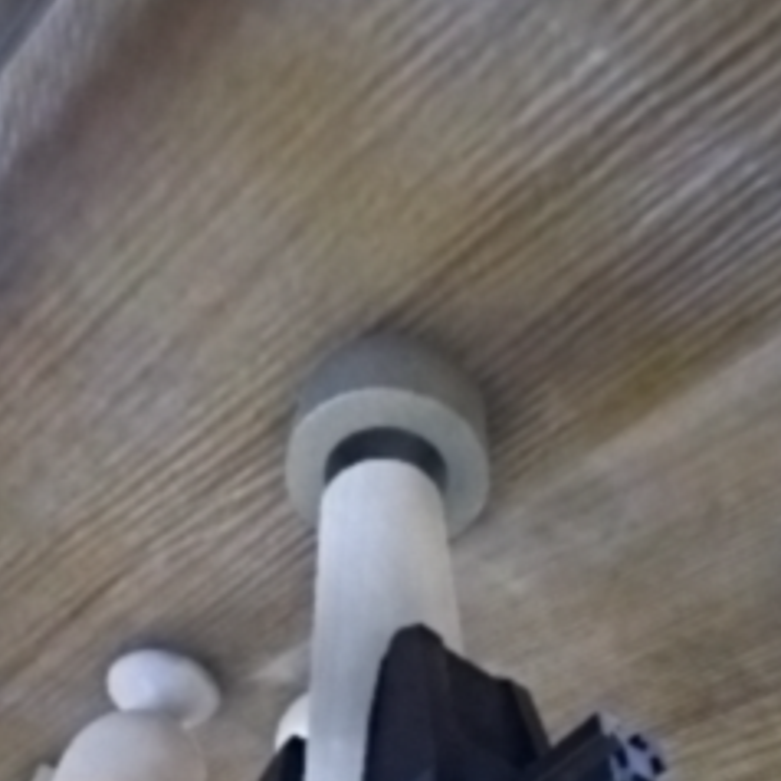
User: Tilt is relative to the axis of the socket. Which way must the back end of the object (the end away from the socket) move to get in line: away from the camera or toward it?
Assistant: Away from the camera
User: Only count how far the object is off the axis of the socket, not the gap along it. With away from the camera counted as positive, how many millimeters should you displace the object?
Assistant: -3.4 mm
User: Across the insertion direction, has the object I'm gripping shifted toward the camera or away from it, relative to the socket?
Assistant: It has shifted away from the camera.
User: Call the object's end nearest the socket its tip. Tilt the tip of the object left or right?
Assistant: Right
